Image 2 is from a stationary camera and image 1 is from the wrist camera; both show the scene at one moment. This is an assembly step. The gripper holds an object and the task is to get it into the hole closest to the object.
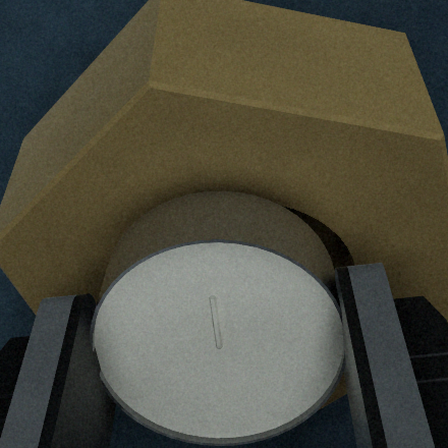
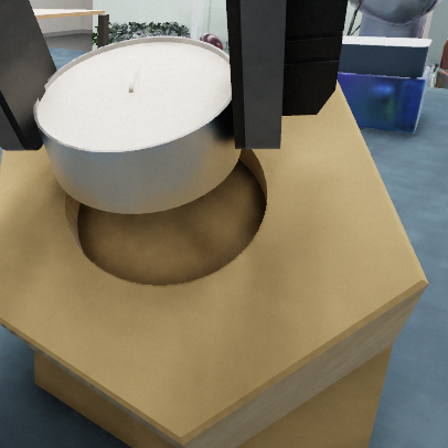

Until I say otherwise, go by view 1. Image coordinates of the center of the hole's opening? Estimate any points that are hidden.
(241, 287)

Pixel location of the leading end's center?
(220, 292)

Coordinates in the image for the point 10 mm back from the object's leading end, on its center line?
(219, 329)

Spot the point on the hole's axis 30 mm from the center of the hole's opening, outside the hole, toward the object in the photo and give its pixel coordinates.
(244, 440)

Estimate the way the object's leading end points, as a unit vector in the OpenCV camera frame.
[0.01, -0.45, 0.89]

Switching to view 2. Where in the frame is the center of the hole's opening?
(157, 189)

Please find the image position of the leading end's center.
(142, 146)

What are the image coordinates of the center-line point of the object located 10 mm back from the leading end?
(133, 107)

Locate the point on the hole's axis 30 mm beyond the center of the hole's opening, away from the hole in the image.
(124, 92)

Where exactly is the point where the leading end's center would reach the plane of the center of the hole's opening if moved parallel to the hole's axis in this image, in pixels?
(148, 163)

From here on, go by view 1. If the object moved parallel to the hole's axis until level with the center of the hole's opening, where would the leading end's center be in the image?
(220, 264)

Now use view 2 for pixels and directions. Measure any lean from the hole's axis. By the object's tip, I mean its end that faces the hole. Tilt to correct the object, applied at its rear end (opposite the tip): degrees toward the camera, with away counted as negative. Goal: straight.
12.0°

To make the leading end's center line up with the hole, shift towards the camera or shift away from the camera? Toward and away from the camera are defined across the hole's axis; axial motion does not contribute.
towards

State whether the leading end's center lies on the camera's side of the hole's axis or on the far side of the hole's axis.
far side
